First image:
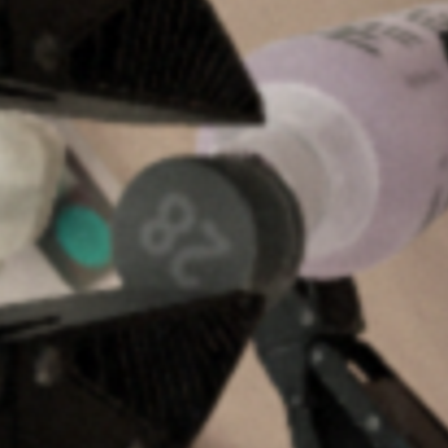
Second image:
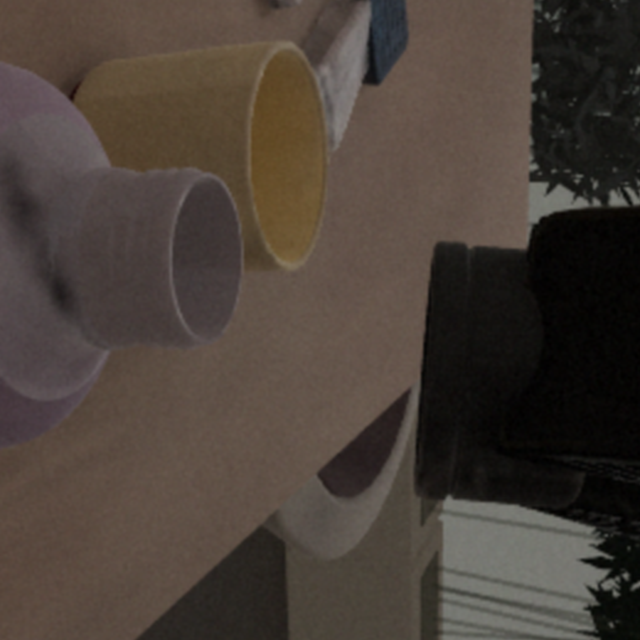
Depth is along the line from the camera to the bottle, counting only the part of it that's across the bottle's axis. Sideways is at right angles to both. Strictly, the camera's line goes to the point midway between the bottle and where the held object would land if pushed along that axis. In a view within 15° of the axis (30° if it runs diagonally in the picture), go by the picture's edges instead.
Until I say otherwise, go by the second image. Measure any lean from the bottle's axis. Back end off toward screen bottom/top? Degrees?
Toward screen bottom, 2°
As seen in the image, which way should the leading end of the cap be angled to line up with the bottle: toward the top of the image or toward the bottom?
bottom
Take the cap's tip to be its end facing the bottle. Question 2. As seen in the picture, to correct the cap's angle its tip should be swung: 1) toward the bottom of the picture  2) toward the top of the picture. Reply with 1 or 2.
1
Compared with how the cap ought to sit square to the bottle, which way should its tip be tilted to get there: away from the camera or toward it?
Away from the camera
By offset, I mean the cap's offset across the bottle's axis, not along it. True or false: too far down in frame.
True
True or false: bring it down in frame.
False
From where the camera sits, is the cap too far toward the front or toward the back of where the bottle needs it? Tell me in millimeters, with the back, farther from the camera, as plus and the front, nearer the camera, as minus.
-3.4 mm
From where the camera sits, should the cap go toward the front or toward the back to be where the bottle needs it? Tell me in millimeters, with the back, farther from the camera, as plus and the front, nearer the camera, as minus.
+3.4 mm
